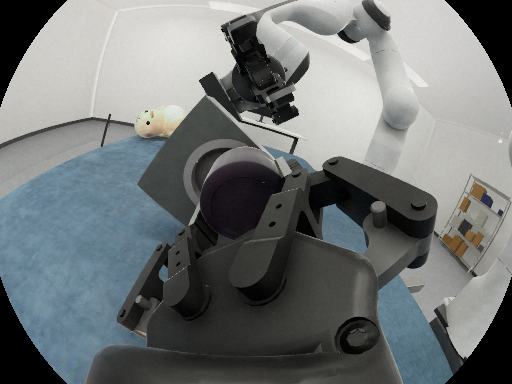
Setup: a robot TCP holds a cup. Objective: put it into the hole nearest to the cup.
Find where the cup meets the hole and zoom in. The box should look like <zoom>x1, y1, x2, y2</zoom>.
<zoom>140, 100, 340, 300</zoom>
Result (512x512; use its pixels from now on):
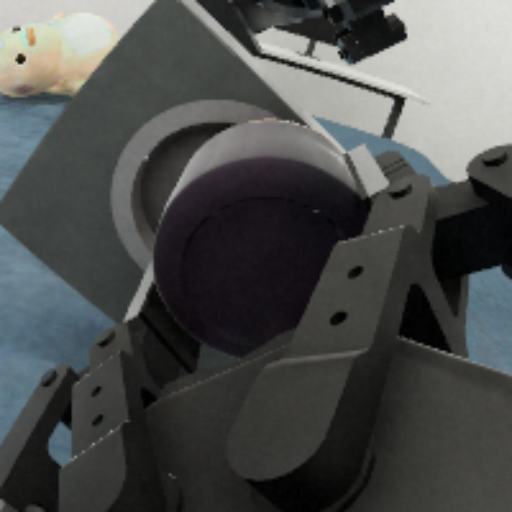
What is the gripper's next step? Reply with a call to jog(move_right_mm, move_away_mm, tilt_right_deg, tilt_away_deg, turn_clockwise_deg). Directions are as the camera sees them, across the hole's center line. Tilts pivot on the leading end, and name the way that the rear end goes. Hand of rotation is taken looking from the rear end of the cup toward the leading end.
jog(-17.0, 7.6, 0, 0, 0)
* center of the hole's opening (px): [217, 209]
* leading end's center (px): [270, 208]
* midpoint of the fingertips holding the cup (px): [271, 232]
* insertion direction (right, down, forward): [-0.03, -0.43, 0.90]
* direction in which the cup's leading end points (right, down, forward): [-0.03, -0.43, 0.90]
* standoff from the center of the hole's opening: 9.4 mm
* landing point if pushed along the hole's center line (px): [271, 198]
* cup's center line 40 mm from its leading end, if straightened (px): [267, 271]
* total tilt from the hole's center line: 0°
